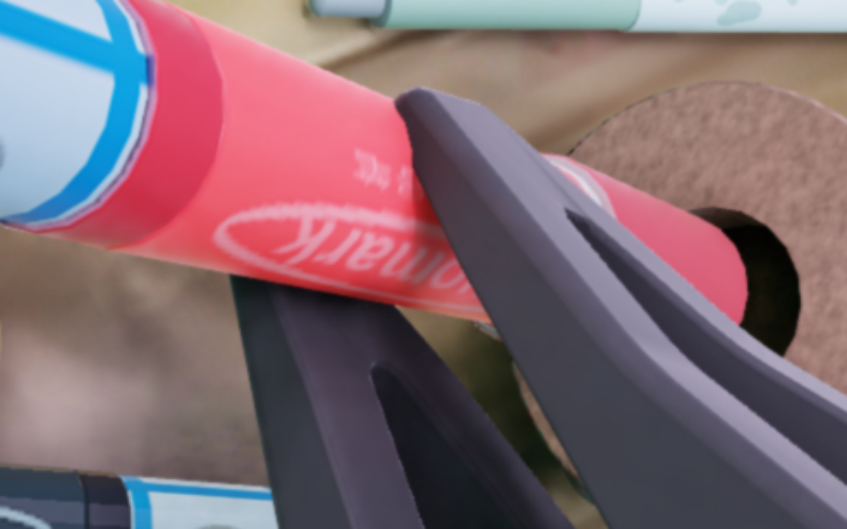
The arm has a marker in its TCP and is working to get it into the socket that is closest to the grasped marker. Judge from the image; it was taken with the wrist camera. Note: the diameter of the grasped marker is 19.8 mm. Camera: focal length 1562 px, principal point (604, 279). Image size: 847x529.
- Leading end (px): (675, 292)
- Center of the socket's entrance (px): (707, 302)
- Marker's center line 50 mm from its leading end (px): (502, 239)
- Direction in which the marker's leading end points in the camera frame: [0.38, 0.11, 0.92]
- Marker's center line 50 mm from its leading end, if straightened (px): (494, 237)
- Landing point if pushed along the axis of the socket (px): (681, 294)
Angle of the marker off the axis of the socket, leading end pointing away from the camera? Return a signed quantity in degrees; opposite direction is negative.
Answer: 1
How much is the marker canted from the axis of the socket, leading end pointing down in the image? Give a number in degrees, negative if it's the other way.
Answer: 0
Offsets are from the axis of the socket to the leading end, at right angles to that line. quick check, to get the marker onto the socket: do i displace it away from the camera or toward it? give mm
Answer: toward the camera, 3.7 mm
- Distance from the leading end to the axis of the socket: 3.7 mm
